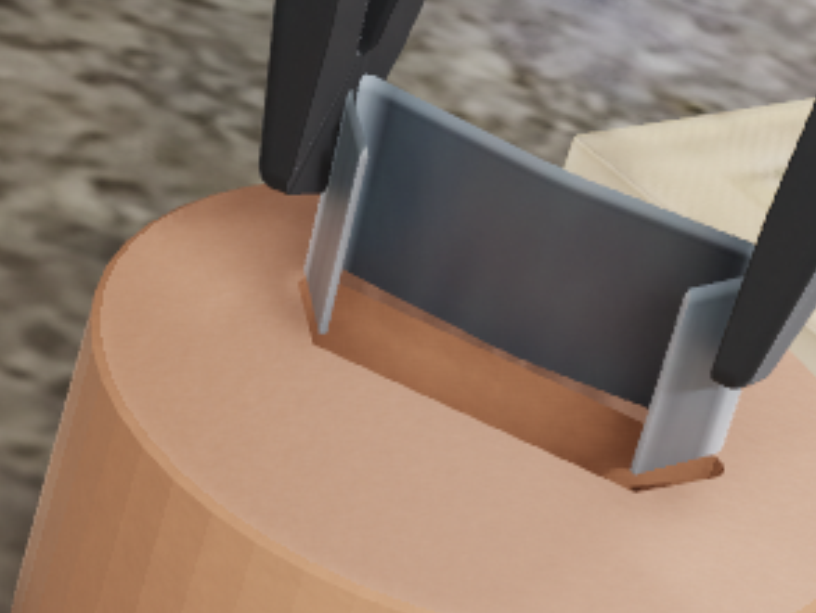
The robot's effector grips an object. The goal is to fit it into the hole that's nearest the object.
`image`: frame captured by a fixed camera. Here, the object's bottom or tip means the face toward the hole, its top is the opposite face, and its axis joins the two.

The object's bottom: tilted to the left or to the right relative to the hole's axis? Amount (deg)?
Right, 3°
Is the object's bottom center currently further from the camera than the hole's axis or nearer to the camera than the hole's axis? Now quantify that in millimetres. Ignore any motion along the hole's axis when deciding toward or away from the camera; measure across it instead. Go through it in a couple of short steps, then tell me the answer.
Bottom at (498, 373), hole at (496, 391)
Gap along the axis ≈ 3.1 mm
Pushed straight in, it lands at (490, 398)
Its miss has a component of 8.8 px nearer to the camera
Scale that way ≈ 5.11 px/mm
Offset = 8.8 / 5.11 = 1.7 mm
So: Nearer, 1.7 mm
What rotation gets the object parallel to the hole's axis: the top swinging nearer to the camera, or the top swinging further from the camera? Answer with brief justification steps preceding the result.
If it were straight, the object would be seen about 59° from end-on
It's seen about 51° from end-on
Its top leans 59 - 51 = 8° nearer to the camera, so its bottom points further from the camera
So: Further
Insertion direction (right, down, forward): [-0.32, 0.84, 0.44]
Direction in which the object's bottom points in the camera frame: [-0.26, 0.77, 0.58]
